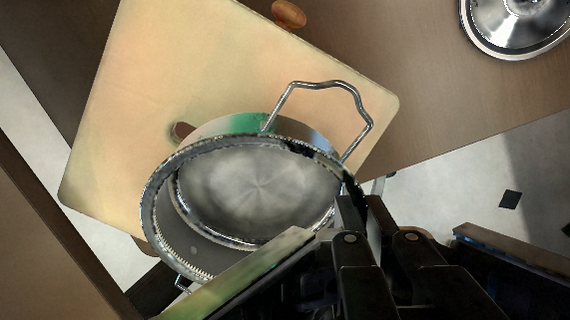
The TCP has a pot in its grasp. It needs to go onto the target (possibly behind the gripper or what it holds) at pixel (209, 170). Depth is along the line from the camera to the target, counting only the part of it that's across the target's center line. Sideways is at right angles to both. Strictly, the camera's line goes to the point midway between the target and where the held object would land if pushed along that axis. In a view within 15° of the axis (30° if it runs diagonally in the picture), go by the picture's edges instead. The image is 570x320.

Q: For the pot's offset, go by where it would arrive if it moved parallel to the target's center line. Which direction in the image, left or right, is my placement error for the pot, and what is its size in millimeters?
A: Right, 27.4 mm
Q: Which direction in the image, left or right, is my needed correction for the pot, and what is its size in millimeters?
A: Left, 27.4 mm
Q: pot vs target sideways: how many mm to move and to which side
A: 27.4 mm, left
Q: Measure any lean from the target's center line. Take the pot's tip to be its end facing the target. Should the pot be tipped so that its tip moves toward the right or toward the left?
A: Its tip should move toward the right.
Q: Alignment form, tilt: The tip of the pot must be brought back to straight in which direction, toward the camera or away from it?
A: The tip must be brought back 14° away from the camera.
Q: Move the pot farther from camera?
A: Yes
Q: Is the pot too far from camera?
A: No
